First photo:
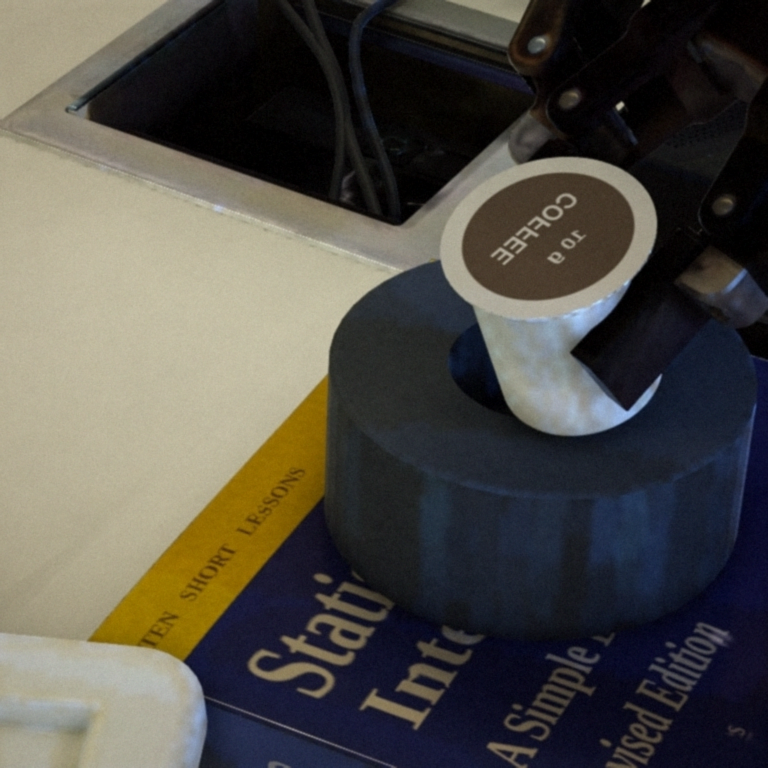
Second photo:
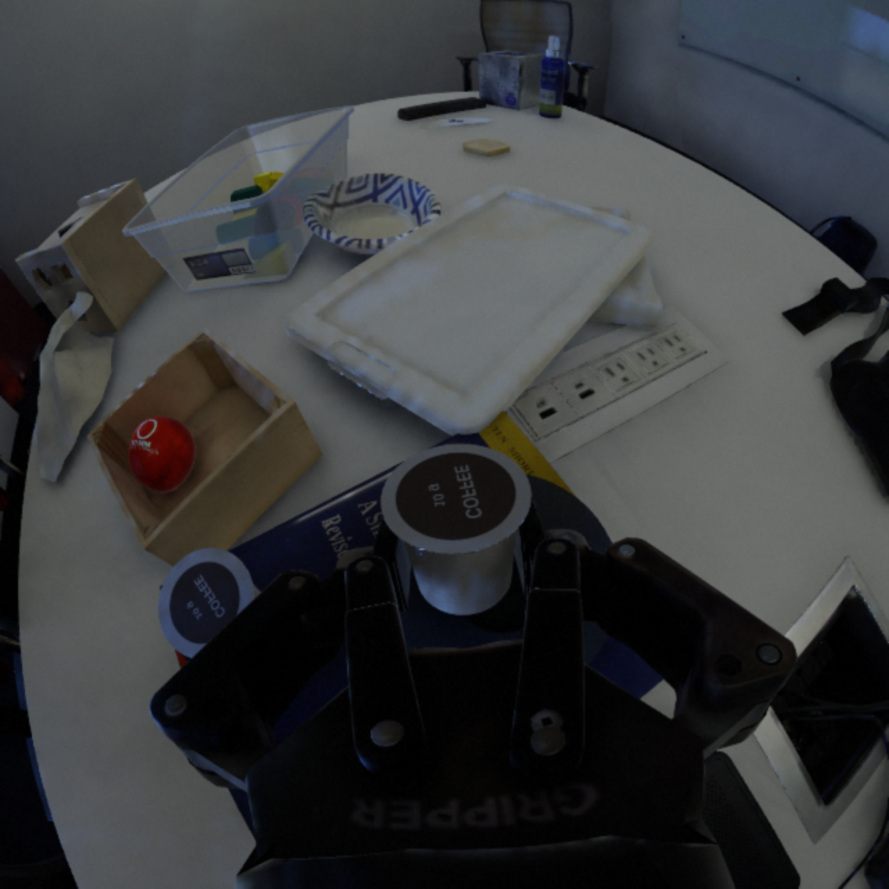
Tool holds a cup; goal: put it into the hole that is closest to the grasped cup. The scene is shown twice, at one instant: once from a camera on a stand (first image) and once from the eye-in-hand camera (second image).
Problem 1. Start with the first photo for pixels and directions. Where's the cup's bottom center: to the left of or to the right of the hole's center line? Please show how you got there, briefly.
Bottom at (582, 375), hole at (543, 364)
Gap along the axis ≈ 6.7 mm
Pushed straight in, it lands at (580, 399)
Its miss has a component of 40.3 px right
Scale that way ≈ 4.3 px/mm
Offset = 40.3 / 4.3 = 9.4 mm
So: right

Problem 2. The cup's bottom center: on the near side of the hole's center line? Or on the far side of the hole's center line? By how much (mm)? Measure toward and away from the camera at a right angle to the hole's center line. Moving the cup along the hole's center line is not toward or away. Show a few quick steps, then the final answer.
The first photo: bottom at (582, 375), hole at (543, 364)
The second photo: bottom at (464, 574), hole at (502, 578)
Let g be the gap along the axis, d the offset away from the first photo's camera, and s the offset to the right in the first photo
s ≈ 9.4 mm
In the first photo it looks -1.7 mm out along the axis: 0.82 g + 0.58 d - 0.01 s = -1.7
In the second photo it looks -14.9 mm across the axis (right is positive): 0.93 d - 0.37 s = -14.9
Solving: g = 6.7 mm, d = -12.3 mm
So: near side, 12.3 mm

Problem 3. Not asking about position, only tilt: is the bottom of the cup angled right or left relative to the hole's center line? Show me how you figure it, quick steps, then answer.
Bottom at (582, 375)
30 mm back along its center line: (560, 287)
If it were straight, that would be at (593, 266)
The difference has a component of 30.5 px left
At about 4.5 px/mm, that's 30.5 / 4.5 = 6.8 mm
Its back end leans asin(6.8 / 30) = 13° that way, so its bottom points right
So: right

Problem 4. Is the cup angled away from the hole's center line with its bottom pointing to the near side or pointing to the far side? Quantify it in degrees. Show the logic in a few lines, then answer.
If it were straight, the cup would be seen about 55° from end-on
It's seen about 42° from end-on
Its back end leans 55 - 42 = 13° to the near side, so its bottom points to the far side
So: far side, 13°
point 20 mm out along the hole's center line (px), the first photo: (549, 294)
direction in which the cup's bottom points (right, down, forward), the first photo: [0.21, 0.65, 0.73]
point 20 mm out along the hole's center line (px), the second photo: (506, 565)
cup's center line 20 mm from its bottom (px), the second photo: (461, 544)
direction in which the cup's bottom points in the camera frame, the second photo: [0.09, 0.77, 0.63]
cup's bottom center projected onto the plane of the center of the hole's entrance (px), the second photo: (464, 579)
